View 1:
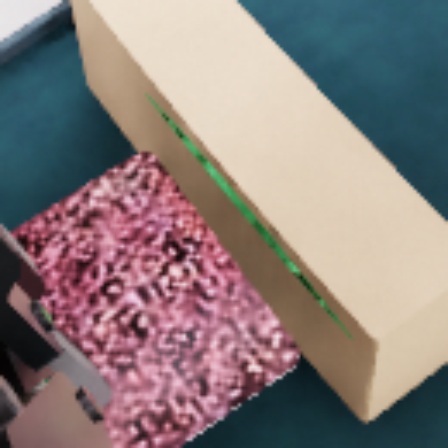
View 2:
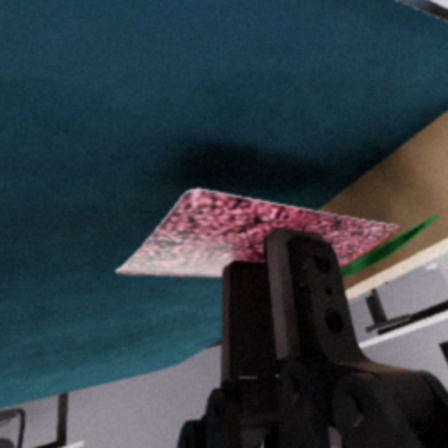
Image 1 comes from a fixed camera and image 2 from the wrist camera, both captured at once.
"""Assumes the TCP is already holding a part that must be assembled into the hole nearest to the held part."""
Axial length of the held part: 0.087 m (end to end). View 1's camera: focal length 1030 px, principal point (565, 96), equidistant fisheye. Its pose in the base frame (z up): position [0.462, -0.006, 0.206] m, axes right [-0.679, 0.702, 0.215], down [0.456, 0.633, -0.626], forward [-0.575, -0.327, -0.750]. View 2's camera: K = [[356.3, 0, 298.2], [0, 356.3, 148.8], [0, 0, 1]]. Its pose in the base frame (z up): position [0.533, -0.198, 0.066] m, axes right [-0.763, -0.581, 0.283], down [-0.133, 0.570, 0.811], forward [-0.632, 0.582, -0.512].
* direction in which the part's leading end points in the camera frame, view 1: [0.73, -0.49, 0.48]
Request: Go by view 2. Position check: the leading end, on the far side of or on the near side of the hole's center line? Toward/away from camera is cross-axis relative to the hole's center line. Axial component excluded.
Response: far side
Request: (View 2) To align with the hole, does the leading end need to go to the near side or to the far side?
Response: near side
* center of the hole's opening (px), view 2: (372, 258)
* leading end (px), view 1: (220, 244)
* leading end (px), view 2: (352, 257)
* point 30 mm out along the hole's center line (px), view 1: (111, 282)
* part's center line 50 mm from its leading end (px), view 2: (255, 249)
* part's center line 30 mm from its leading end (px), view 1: (92, 329)
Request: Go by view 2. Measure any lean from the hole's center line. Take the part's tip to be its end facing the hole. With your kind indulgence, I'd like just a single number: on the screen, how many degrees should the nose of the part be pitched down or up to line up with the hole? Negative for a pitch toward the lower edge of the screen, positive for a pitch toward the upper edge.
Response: +6°
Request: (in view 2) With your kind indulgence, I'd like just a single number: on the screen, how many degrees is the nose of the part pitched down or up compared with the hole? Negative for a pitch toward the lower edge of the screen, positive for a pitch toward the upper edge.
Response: -6°
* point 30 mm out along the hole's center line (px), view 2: (322, 262)
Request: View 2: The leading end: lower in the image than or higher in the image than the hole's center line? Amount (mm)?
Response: higher, 0.8 mm
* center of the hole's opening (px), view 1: (238, 203)
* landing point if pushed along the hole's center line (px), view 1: (252, 224)
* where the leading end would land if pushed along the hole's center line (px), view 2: (363, 256)
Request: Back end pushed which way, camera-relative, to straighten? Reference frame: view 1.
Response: Toward the camera.
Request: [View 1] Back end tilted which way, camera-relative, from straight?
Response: Away from the camera.
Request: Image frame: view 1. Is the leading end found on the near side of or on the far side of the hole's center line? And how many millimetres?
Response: 0.0 mm
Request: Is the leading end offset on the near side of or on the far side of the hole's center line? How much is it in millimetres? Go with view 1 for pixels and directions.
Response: 0.0 mm
